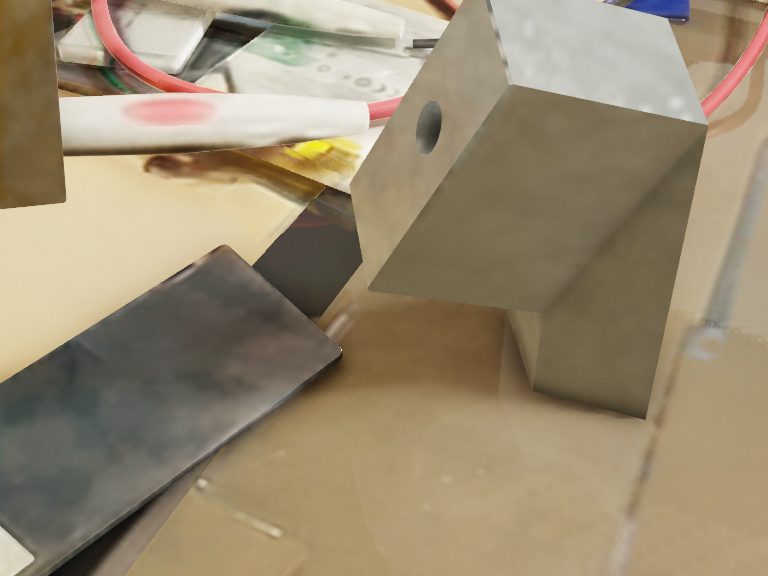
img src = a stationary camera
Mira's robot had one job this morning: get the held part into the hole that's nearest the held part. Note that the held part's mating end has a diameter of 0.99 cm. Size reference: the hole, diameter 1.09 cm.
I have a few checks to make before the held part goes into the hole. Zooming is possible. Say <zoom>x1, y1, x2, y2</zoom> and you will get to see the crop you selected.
<zoom>170, 0, 500, 330</zoom>
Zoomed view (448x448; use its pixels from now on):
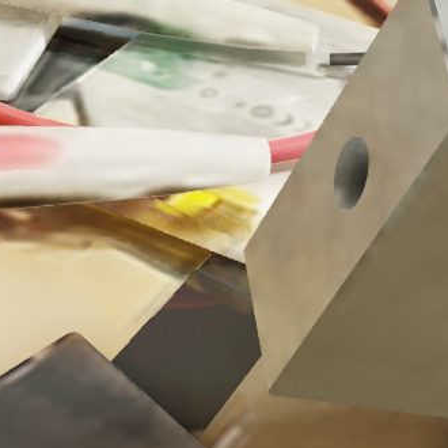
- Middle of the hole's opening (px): (350, 173)
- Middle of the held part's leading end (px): (264, 159)
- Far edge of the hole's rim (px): (335, 170)
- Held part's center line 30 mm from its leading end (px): (53, 166)
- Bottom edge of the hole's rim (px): (343, 211)
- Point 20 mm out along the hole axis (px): (223, 149)
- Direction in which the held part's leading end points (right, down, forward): [0.95, -0.07, 0.31]
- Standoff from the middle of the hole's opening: 13.8 mm
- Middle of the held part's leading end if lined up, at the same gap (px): (263, 156)
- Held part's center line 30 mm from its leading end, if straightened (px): (60, 120)
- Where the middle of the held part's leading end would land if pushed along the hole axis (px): (351, 175)
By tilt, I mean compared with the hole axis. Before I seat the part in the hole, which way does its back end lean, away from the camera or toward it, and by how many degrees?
Away from the camera, by 5 degrees.
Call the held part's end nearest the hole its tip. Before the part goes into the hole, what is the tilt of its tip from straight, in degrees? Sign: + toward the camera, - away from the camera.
+5°
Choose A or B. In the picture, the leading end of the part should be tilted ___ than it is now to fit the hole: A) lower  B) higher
A
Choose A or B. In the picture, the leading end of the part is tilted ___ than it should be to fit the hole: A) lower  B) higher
B
